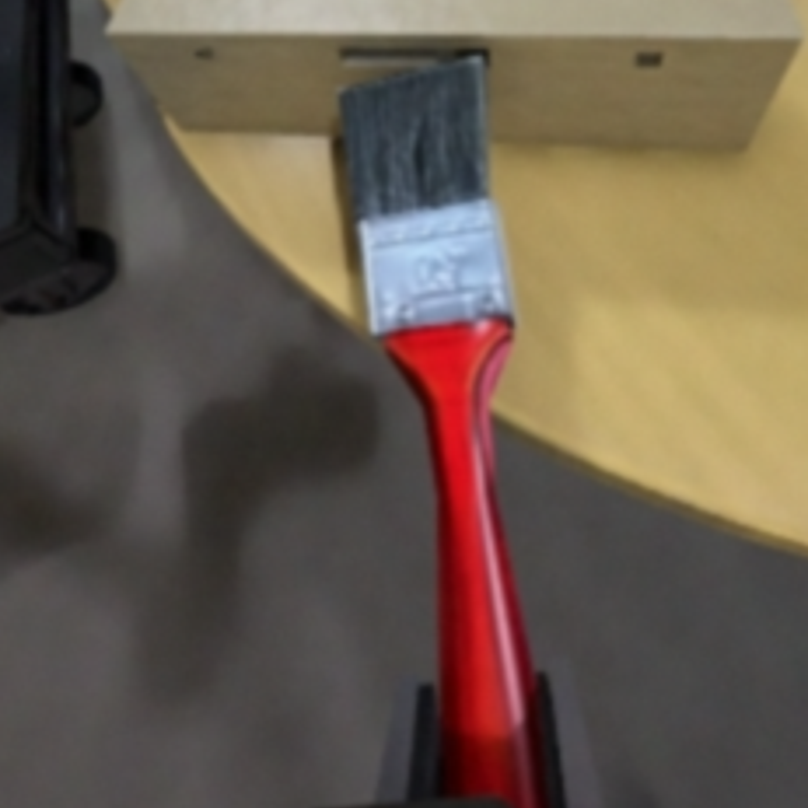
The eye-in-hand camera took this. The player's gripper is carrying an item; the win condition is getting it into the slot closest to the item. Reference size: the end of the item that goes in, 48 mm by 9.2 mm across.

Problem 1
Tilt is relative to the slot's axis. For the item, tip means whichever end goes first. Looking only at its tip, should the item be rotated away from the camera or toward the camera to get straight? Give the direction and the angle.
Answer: Away from the camera, 7°
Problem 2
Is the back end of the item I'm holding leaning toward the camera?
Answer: No.
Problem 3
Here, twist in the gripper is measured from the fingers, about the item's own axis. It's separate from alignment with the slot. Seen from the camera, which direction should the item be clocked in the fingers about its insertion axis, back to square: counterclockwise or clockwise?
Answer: clockwise
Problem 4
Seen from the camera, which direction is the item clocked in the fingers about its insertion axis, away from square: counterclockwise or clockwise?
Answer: counterclockwise
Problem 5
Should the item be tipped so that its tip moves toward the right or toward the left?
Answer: Its tip should move toward the right.
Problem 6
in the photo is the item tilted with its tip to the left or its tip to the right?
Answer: left
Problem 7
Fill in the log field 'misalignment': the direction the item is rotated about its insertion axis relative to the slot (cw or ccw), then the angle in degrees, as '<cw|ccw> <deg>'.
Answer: ccw 9
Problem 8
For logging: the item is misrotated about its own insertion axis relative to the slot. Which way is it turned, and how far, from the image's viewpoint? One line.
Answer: counterclockwise 9 degrees
